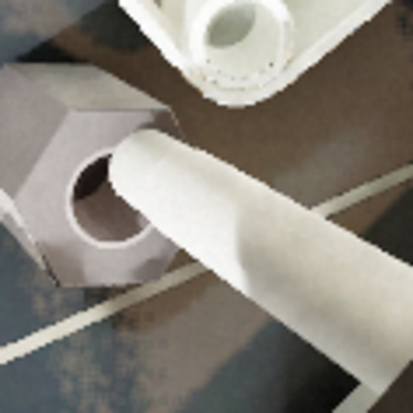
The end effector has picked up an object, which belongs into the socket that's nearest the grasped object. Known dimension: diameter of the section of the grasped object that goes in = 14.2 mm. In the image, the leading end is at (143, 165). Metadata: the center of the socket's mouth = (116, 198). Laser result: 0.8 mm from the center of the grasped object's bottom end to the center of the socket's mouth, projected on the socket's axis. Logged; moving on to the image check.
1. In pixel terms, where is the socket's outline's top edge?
(115, 152)
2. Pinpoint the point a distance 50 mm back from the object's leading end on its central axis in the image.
(281, 255)
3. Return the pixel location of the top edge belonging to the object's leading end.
(143, 128)
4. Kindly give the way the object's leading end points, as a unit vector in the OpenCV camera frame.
[-0.45, -0.19, 0.87]
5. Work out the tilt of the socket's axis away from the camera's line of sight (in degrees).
23 degrees
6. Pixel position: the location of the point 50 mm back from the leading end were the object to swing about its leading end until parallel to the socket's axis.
(260, 247)
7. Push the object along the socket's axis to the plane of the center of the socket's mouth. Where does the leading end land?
(141, 164)
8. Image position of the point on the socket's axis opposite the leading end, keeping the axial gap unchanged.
(117, 199)
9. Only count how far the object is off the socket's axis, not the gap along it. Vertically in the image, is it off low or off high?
High
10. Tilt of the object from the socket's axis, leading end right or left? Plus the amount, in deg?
Left, 4 degrees
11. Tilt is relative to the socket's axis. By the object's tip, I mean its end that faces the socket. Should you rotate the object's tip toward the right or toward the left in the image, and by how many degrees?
Toward the right, 4°
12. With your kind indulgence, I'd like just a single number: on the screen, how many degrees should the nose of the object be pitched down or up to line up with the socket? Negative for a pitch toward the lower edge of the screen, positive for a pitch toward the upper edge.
-2°
